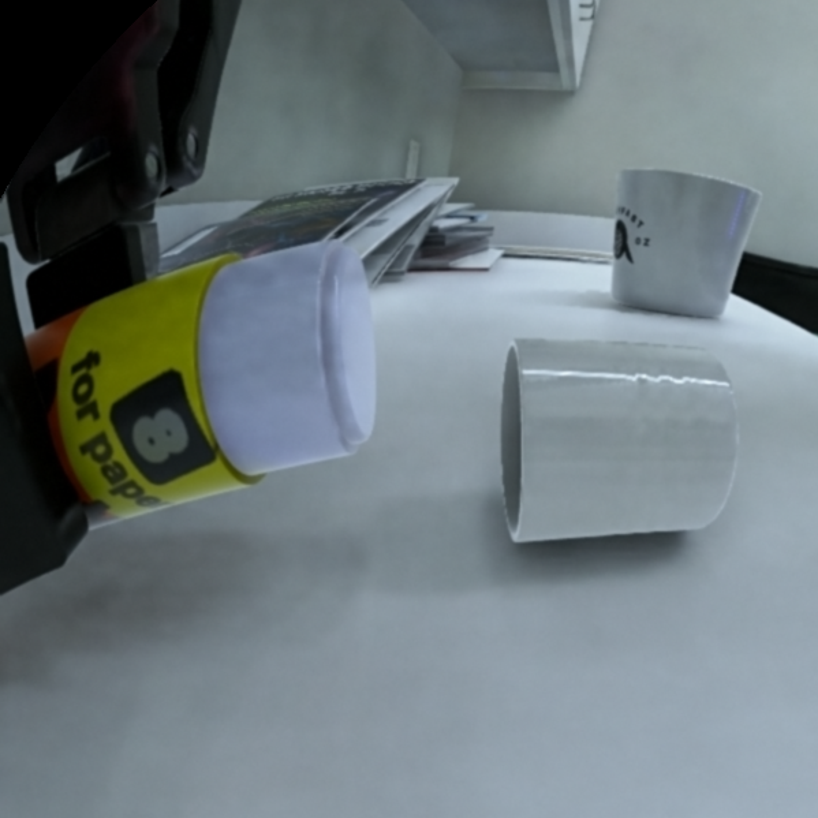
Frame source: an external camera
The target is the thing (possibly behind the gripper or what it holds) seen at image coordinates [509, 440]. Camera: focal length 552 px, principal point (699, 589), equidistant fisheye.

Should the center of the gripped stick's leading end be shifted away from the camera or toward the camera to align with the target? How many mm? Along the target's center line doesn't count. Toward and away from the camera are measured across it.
Away, 8 mm
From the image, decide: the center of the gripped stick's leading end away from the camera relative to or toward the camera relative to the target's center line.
Toward
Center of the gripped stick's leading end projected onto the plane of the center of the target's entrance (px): (518, 337)
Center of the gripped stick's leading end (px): (360, 343)
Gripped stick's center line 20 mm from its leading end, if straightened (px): (214, 362)
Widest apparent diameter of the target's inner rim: 189 px
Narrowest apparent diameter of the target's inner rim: 21 px
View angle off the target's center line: 84°
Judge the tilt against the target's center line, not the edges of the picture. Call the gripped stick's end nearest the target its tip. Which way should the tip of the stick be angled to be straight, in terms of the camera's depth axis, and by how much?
Away from the camera, 2°
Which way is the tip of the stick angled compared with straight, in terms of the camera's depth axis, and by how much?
Toward the camera, 2°
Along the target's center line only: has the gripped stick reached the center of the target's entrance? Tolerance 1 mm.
No
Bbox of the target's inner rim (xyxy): [501, 345, 521, 534]
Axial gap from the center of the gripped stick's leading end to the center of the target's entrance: 20 mm
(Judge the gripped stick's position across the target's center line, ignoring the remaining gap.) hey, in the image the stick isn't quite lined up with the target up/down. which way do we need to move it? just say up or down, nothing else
down
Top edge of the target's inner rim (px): (511, 345)
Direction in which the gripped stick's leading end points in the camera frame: [0.92, -0.17, 0.37]
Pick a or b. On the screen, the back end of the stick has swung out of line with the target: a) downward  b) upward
a
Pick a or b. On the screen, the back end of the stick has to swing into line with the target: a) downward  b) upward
b
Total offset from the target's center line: 16 mm
